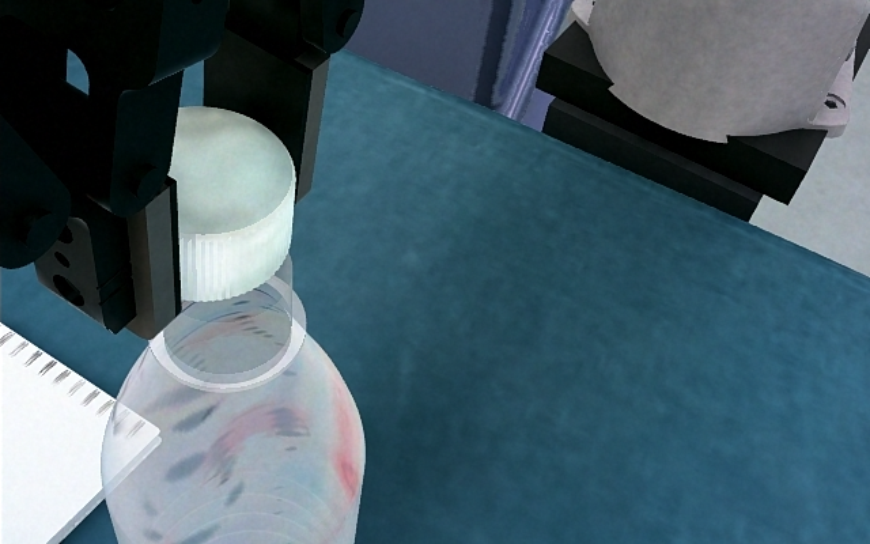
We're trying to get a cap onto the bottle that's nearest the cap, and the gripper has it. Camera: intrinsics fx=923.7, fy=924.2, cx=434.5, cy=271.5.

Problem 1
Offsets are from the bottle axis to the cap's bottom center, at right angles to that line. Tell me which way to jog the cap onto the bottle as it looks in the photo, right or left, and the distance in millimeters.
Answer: Right, 3 millimeters
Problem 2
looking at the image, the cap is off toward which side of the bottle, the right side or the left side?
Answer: the left side
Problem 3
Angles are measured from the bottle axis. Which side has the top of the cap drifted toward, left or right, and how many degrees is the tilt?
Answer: Right, 3.0°
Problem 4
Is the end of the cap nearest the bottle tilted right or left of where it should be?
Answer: left
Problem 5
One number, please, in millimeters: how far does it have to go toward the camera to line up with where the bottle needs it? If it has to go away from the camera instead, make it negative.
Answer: +3 mm
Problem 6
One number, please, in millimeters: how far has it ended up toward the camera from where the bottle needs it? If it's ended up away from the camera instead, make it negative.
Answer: -3 mm
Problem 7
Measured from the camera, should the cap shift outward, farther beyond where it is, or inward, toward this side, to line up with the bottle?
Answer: Inward
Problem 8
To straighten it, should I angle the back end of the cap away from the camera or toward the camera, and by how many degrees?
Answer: Away from the camera, 2.7 degrees
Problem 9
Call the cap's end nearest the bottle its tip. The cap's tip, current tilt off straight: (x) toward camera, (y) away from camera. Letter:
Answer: y
